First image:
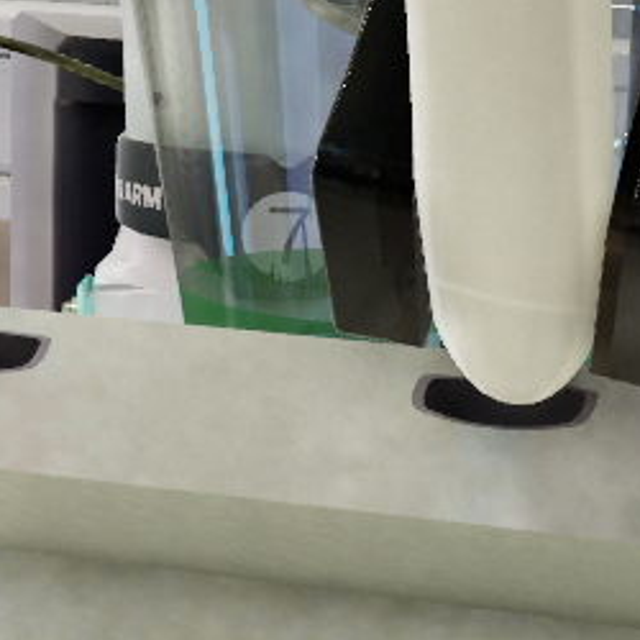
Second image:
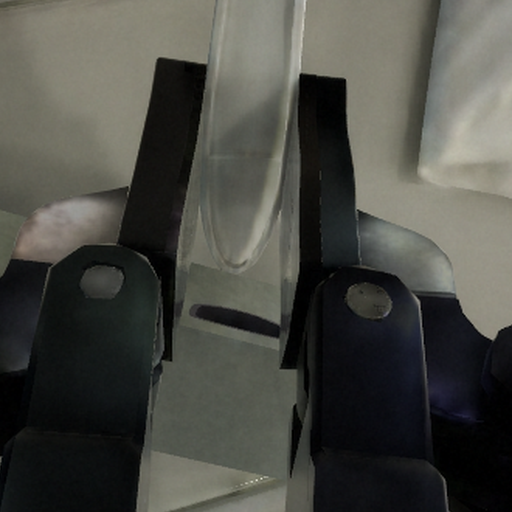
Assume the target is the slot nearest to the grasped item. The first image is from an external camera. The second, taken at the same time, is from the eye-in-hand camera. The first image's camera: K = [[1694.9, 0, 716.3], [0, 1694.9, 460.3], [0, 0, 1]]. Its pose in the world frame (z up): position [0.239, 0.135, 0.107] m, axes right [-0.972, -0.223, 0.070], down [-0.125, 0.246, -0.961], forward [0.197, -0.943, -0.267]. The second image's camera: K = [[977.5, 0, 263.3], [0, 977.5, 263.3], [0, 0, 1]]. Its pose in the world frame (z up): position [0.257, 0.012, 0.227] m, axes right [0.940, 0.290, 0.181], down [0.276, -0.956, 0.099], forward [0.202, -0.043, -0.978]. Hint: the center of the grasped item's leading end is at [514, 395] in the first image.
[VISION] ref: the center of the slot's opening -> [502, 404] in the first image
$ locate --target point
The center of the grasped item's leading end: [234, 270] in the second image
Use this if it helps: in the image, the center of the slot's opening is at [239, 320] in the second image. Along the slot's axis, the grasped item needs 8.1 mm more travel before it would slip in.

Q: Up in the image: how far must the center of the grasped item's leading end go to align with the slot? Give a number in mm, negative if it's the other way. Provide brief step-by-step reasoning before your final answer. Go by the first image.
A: Leading end at [514, 395], slot at [502, 404]
Gap along the axis ≈ 8.1 mm
Pushed straight in, it lands at [537, 430]
Its miss has a component of 28.2 px down in the image
Scale that way ≈ 10.44 px/mm
Offset = 28.2 / 10.44 = 2.7 mm
Answer: 2.7
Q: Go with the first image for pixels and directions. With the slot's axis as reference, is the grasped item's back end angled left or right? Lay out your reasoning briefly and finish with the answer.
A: Leading end at [514, 395]
50 mm back along its center line: [510, 66]
If it were straight, that would be at [290, 58]
The difference has a component of 211.9 px right
At about 17.09 px/mm, that's 211.9 / 17.09 = 12.4 mm
Its back end leans asin(12.4 / 50) = 14° that way, so its leading end points left
Answer: Right
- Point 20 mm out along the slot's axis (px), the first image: [436, 307]
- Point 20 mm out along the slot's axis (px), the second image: [282, 228]
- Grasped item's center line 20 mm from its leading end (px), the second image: [244, 168]
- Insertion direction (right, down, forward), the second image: [-0.34, 0.73, 0.59]
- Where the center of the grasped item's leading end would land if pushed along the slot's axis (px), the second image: [218, 305]
